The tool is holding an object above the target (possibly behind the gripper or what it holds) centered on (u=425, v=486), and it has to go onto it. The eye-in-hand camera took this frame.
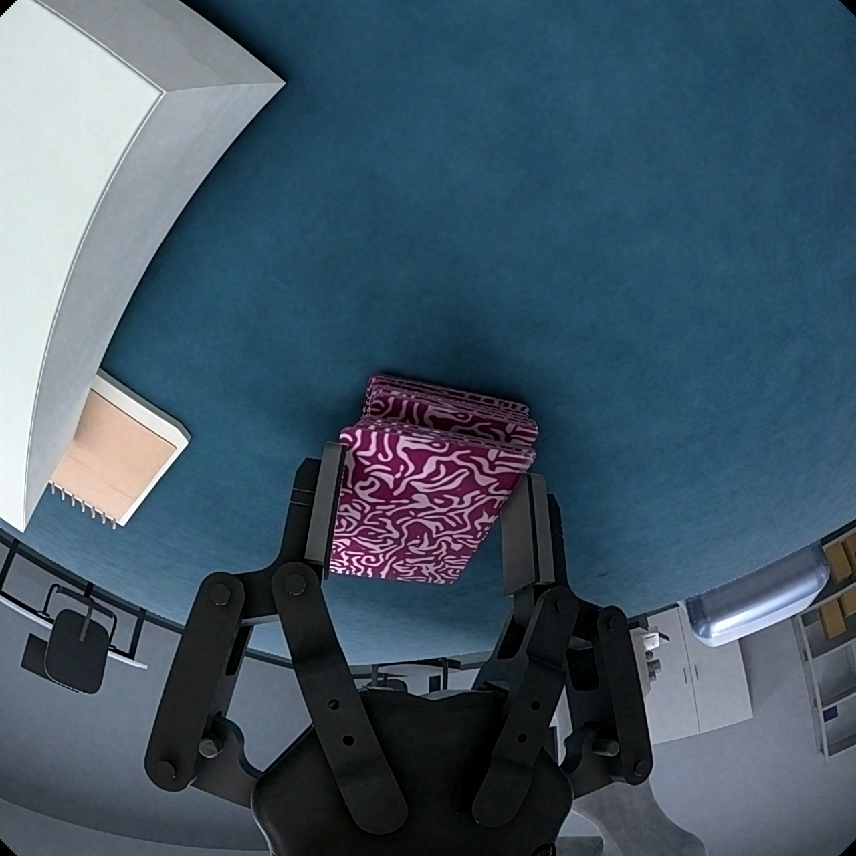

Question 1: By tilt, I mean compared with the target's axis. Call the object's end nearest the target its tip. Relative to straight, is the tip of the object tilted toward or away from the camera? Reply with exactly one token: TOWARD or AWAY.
AWAY
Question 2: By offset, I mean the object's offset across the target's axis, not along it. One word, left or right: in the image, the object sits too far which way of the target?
left
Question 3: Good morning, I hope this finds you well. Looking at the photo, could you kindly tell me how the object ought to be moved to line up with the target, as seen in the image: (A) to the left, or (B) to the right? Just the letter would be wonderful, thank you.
B
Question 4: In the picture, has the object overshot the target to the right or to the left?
It has overshot to the left.
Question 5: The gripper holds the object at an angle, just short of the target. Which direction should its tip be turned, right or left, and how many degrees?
Right, 2.2 degrees
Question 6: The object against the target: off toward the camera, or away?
toward the camera
